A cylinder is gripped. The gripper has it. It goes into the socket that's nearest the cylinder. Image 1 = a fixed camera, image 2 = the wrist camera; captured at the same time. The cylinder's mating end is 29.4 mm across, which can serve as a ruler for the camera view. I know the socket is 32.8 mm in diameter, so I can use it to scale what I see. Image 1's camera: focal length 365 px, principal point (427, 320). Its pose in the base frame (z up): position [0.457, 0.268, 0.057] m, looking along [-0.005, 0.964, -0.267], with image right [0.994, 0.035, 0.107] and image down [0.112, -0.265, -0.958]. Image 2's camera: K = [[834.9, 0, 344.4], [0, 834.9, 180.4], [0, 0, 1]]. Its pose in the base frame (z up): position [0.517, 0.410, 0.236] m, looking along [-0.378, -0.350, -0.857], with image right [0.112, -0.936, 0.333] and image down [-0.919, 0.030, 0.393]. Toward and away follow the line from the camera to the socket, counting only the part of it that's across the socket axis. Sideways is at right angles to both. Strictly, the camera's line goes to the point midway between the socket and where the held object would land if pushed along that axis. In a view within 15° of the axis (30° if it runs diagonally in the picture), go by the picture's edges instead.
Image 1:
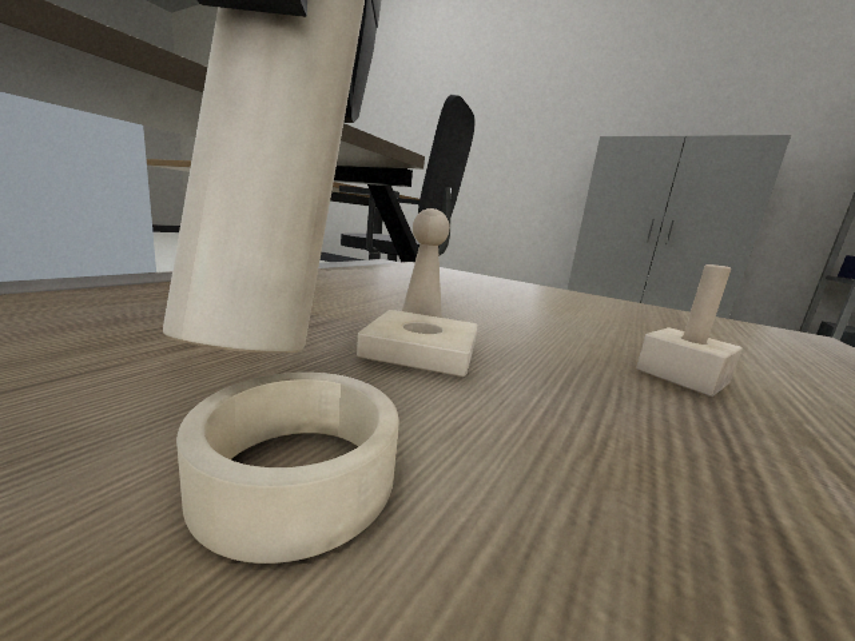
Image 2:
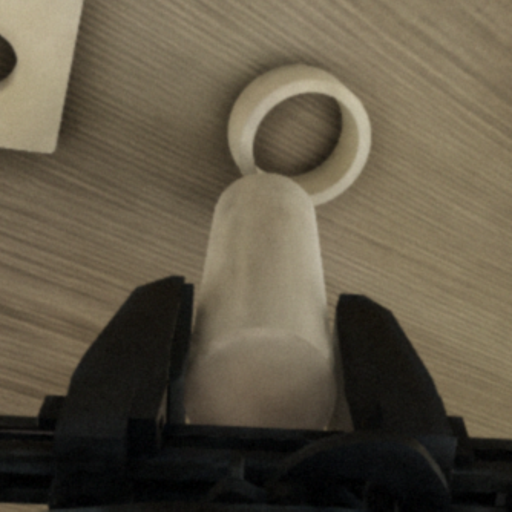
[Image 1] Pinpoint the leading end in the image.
(238, 341)
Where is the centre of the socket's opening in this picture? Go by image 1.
(298, 412)
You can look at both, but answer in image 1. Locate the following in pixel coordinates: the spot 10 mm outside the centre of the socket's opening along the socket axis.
(299, 367)
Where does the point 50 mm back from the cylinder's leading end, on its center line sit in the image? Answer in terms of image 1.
(274, 130)
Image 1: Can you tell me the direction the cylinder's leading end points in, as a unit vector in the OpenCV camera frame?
[-0.17, 0.99, 0.01]
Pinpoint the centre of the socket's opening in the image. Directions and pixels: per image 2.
(307, 145)
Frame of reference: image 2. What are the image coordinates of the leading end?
(264, 219)
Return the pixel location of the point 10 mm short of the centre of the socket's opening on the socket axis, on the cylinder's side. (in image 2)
(317, 158)
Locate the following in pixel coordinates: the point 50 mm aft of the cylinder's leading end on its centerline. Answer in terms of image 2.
(263, 299)
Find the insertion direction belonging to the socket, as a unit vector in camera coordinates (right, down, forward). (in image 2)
[-0.33, -0.39, 0.86]
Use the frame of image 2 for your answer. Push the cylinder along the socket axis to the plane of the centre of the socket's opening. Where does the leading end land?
(257, 207)
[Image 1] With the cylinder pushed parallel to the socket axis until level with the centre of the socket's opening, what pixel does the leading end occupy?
(239, 375)
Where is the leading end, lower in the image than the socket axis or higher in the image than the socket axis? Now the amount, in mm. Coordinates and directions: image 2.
lower, 17.6 mm
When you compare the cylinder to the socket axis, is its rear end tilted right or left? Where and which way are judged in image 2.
left
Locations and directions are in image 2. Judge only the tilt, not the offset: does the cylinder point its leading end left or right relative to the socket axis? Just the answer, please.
right
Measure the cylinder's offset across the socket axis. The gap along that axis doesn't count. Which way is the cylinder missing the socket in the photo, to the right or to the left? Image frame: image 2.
It's missing it to the left.
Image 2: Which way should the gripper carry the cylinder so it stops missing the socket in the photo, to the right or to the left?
It should carry it to the right.
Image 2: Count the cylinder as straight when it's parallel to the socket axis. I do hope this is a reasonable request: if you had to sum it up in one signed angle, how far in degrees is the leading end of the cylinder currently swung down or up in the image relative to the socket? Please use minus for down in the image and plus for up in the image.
-5°
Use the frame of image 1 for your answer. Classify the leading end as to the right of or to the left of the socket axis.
left
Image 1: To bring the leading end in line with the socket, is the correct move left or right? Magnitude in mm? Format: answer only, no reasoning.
right, 11.8 mm
